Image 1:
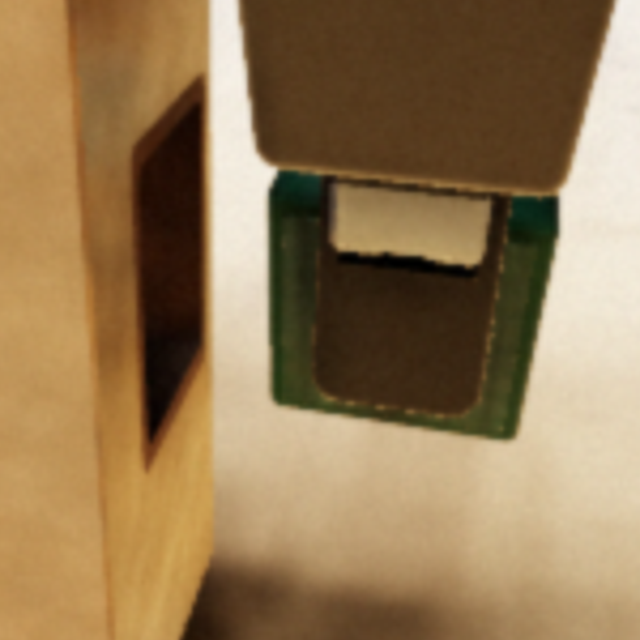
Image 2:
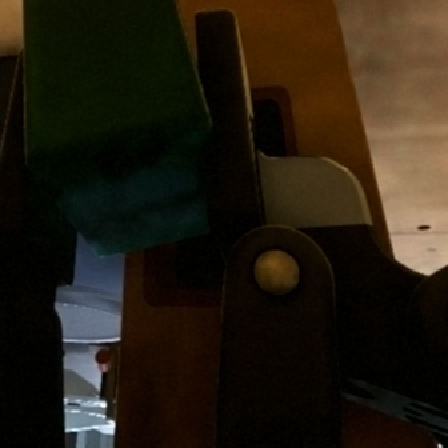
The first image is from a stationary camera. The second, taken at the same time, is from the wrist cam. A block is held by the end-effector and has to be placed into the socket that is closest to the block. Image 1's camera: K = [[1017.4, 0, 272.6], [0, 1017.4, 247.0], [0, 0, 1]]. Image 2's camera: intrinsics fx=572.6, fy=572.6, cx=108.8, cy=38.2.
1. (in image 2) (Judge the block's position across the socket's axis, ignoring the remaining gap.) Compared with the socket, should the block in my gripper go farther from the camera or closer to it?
It should go closer to the camera.

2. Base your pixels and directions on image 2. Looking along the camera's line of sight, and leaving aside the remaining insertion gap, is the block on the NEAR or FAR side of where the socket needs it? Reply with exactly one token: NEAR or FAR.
FAR

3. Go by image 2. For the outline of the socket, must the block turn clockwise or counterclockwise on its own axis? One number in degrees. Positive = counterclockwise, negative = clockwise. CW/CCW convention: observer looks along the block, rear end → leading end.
-12

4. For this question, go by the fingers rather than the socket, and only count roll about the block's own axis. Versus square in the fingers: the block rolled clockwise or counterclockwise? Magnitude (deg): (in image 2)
counterclockwise, 10 degrees

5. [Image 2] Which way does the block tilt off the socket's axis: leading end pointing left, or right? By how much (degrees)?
left, 1 degree

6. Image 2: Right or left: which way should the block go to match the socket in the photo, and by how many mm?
Right, 11.0 mm

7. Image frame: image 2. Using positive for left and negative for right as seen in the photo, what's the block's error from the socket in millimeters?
+11.0 mm
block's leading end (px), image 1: (285, 253)
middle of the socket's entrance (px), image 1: (174, 270)
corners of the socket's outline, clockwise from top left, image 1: (200, 96), (202, 343), (148, 450), (137, 170)
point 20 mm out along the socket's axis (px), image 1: (320, 287)
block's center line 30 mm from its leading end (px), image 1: (495, 280)
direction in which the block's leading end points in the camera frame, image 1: [-0.98, -0.13, 0.18]
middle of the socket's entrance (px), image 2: (221, 185)
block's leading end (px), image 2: (149, 151)
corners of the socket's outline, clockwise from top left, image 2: (159, 108), (279, 97), (303, 287), (154, 287)
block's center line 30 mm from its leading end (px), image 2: (109, 59)
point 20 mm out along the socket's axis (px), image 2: (206, 137)
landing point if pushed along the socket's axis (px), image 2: (163, 180)
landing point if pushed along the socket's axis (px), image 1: (199, 243)

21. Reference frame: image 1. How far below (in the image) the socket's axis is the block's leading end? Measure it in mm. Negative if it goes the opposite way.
-4.2

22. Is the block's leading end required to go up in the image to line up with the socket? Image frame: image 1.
no
